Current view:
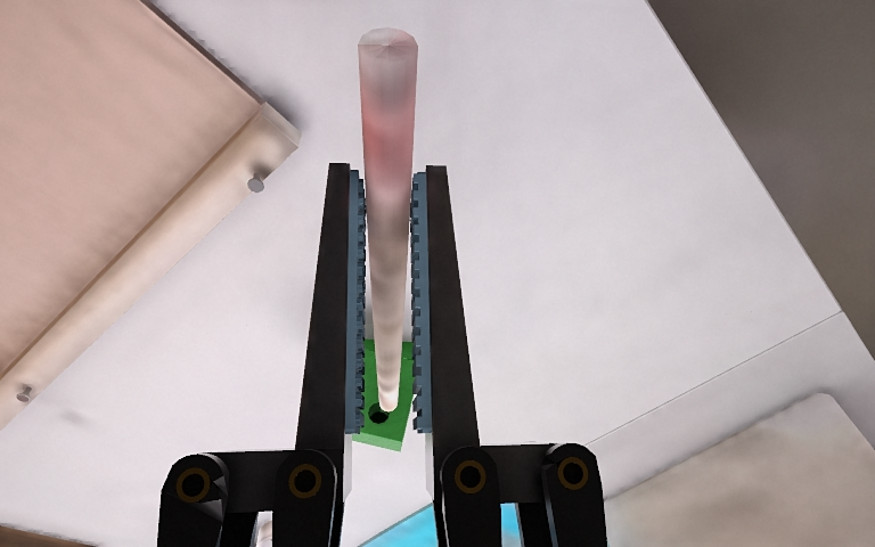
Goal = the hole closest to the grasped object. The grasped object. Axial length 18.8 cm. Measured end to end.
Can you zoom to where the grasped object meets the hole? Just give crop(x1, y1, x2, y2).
crop(320, 360, 440, 480)
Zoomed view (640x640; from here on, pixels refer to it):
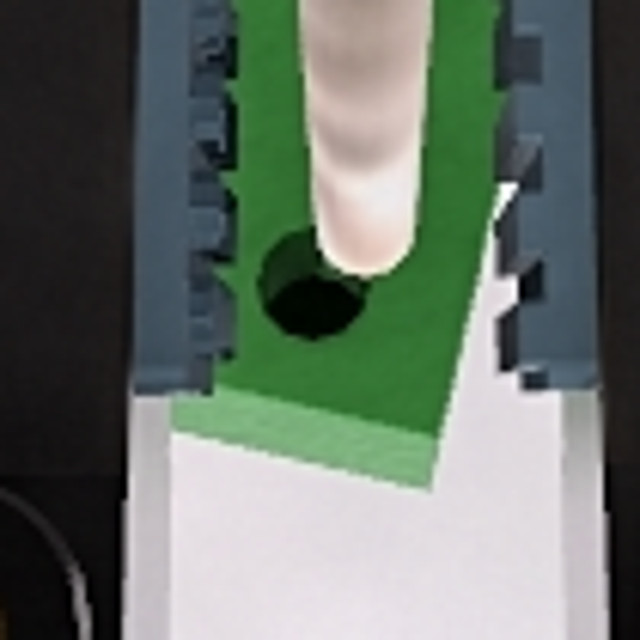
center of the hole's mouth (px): (313, 282)
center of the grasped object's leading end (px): (365, 228)
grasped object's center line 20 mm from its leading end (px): (365, 142)
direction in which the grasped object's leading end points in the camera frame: [-0.07, 0.55, 0.83]
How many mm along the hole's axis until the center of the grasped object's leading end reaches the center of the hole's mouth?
Hard to tell from nearly end-on: about 28 to 59 mm. A look from the side would help.
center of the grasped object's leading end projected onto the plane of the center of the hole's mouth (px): (362, 311)
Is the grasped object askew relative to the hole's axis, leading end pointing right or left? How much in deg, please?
1 degree right
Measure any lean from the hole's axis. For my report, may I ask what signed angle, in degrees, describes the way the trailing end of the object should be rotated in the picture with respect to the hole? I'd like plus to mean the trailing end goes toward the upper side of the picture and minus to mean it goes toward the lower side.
-6°
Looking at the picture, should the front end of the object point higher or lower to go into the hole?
higher
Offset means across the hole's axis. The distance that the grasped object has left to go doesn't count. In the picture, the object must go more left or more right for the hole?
More left
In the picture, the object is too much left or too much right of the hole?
Too much right
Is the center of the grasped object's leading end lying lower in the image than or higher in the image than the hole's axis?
lower
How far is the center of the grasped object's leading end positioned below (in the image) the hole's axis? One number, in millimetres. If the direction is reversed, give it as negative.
2.7
